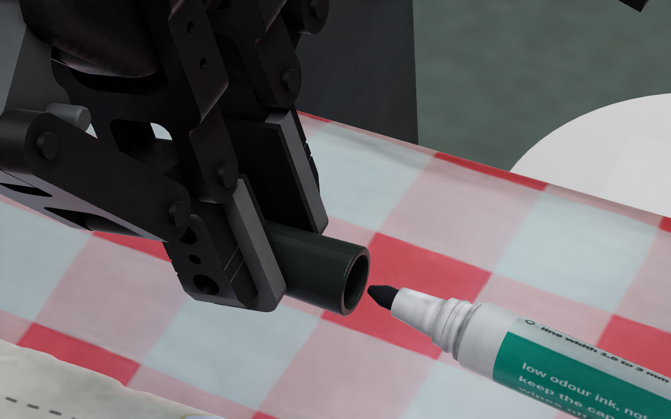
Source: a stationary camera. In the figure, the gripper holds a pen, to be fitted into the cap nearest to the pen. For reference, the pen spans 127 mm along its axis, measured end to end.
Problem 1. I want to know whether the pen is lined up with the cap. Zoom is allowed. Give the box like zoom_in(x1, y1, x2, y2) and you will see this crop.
zoom_in(320, 210, 520, 410)
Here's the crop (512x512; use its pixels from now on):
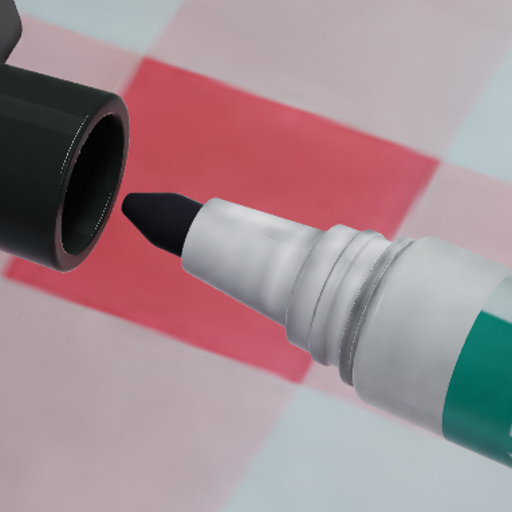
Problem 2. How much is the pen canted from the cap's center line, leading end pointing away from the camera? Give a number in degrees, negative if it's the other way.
1
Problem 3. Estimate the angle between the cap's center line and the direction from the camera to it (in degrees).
72
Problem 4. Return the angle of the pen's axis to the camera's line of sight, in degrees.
72
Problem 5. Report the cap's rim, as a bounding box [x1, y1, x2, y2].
[61, 115, 122, 253]
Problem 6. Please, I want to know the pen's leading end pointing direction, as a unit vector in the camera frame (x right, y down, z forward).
[-0.87, -0.36, 0.34]
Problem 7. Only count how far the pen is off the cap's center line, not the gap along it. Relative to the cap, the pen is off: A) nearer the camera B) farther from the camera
B
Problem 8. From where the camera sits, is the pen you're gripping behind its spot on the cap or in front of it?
Behind
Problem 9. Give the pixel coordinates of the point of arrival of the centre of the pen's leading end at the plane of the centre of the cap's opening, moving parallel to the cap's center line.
(106, 196)
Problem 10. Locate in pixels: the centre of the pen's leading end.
(125, 201)
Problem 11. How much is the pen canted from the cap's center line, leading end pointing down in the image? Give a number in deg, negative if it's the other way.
-5
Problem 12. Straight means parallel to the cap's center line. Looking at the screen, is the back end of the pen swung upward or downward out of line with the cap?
downward
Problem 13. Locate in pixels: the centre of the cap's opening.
(92, 184)
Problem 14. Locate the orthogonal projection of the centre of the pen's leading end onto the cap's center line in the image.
(111, 190)
